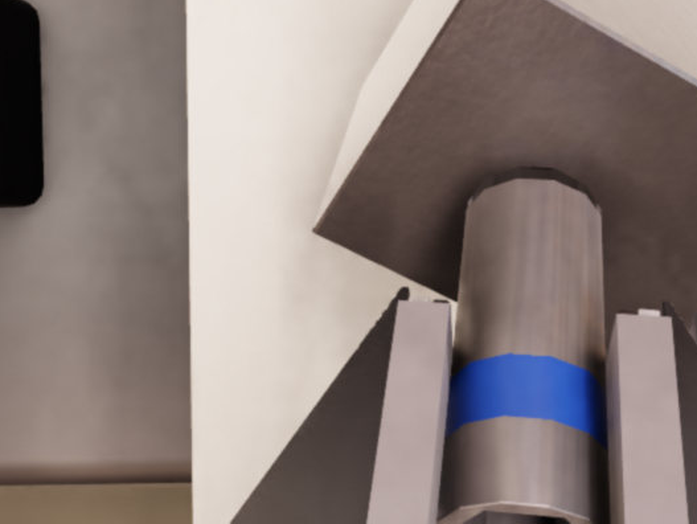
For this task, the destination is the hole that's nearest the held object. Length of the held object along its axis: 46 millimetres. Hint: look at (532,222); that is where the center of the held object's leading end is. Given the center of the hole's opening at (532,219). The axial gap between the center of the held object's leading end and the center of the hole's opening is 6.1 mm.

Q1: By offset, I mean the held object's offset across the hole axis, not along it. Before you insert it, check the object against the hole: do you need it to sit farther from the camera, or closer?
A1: Farther

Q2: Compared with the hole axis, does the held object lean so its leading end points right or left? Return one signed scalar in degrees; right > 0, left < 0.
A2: -1

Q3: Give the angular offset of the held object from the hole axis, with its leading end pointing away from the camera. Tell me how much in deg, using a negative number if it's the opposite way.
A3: -10

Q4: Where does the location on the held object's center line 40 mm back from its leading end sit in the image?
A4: (523,487)

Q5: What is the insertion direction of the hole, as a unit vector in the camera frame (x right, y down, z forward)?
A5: [0.15, -0.64, 0.76]

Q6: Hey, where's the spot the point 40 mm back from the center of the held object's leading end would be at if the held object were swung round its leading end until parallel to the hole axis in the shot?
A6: (518,456)

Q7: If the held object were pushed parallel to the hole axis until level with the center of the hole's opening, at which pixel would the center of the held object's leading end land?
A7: (533,195)
